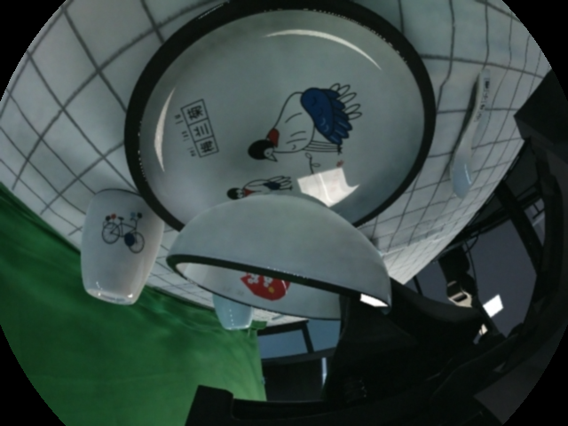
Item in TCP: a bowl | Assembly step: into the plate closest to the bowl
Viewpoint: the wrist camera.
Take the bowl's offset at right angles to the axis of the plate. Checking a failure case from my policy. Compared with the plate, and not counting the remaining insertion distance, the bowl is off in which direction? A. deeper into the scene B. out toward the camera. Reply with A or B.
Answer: A
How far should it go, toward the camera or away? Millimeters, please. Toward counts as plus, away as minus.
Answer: +17.8 mm
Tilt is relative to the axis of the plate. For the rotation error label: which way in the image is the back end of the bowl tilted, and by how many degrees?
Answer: Left, 21.7°
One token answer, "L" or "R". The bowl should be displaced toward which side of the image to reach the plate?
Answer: R
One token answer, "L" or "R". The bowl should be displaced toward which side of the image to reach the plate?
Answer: R
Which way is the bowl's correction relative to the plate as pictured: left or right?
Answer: Right
